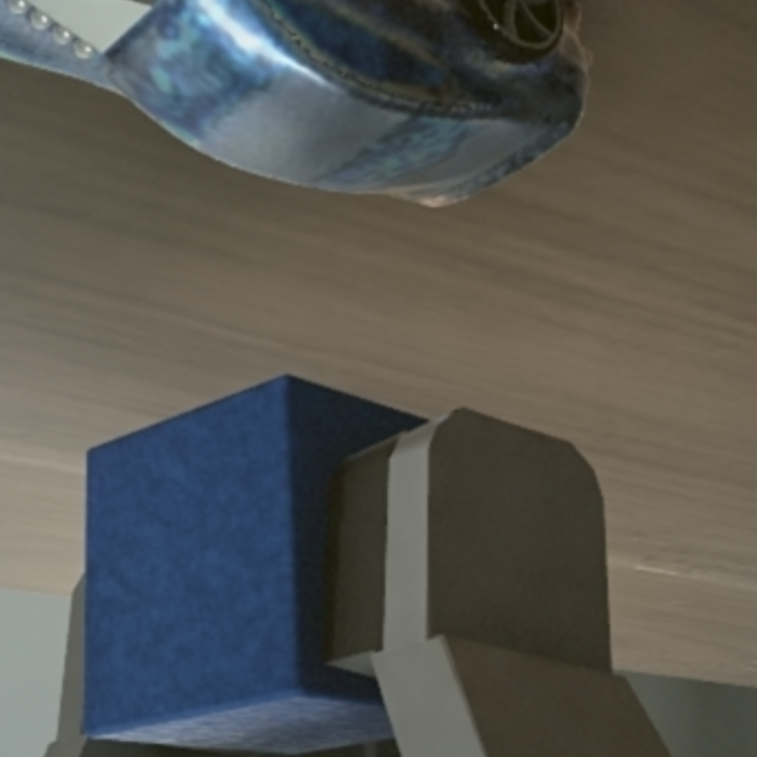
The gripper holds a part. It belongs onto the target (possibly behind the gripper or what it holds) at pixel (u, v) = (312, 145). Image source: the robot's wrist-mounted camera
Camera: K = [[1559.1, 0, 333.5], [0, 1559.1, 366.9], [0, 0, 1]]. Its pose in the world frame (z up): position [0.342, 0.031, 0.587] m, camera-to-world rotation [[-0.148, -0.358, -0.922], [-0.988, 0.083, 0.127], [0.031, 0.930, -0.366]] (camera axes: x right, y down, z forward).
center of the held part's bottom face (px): (285, 441)
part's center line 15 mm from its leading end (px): (291, 610)
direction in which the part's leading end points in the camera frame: [-0.05, -0.93, 0.35]
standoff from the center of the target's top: 32.0 mm
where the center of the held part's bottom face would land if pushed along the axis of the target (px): (278, 123)
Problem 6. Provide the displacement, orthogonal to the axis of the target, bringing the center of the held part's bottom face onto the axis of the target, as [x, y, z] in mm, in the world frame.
[-5.0, -2.5, 0.0]
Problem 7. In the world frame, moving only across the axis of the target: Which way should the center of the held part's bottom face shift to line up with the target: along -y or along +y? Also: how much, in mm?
-y, 2.5 mm
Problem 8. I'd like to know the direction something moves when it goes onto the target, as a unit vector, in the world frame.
[0.00, 0.00, -1.00]
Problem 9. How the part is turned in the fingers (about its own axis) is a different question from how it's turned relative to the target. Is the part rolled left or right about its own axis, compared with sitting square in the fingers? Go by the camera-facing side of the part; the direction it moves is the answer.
right
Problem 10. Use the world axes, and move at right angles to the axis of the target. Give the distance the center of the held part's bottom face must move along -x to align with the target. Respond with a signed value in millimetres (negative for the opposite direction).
5.0
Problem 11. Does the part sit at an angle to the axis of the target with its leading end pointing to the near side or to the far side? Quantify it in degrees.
near side, 0.7 degrees
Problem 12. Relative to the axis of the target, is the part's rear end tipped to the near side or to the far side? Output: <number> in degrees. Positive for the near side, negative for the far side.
-0.7
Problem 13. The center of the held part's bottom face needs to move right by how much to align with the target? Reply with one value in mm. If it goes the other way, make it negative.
3.2
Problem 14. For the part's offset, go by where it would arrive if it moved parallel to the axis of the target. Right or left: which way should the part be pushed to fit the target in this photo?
It should be pushed to the right.
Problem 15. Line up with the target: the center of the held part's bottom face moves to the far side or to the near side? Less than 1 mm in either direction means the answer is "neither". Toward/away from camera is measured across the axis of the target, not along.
far side
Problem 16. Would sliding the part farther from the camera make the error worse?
No
